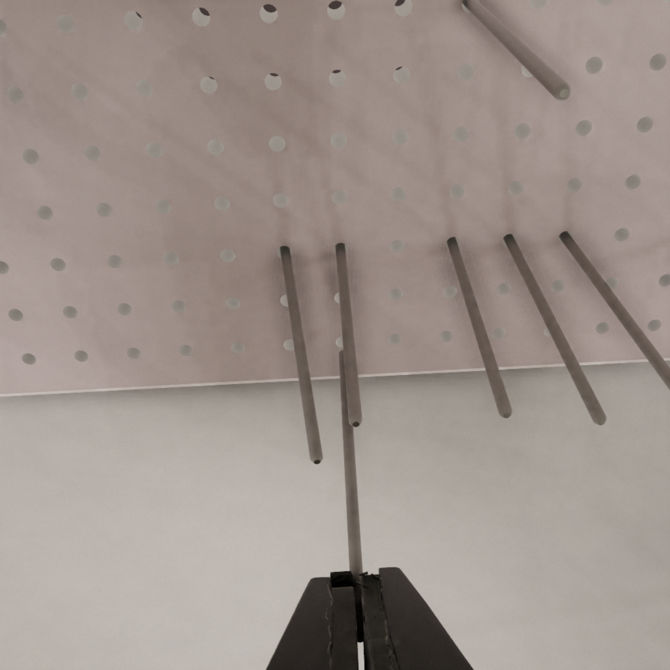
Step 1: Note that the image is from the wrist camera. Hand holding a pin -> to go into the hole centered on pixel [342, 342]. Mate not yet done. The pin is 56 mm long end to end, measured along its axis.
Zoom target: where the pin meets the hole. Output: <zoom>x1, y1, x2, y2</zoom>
<zoom>220, 250, 480, 510</zoom>
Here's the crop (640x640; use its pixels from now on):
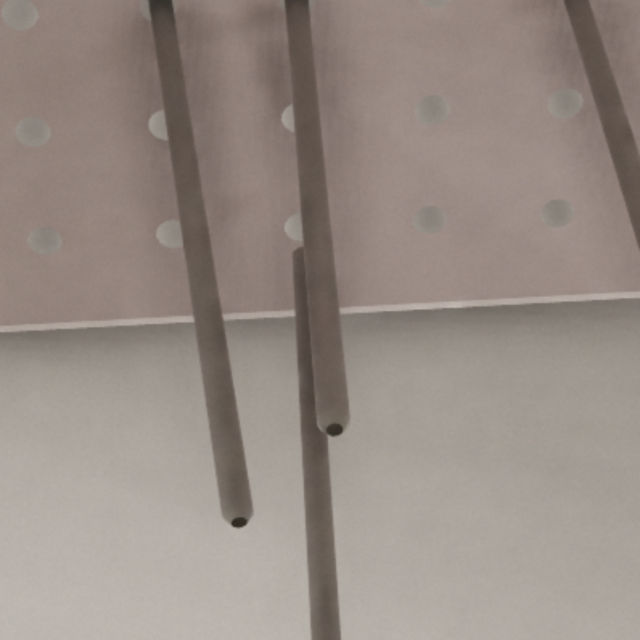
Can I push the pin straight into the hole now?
Not yet. Swing the pin's back end 3 deg towards the camera, pivoting on its leading end. Move the pin 4 mm away from the camera. Then slide it straight in.
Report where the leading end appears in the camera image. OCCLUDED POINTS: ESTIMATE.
(303, 250)
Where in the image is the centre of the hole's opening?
(301, 226)
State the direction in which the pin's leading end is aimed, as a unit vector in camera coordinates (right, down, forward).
[-0.03, -0.59, 0.81]
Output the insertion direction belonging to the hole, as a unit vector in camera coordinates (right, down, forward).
[-0.04, -0.55, 0.84]
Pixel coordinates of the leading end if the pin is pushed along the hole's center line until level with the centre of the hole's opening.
(298, 185)
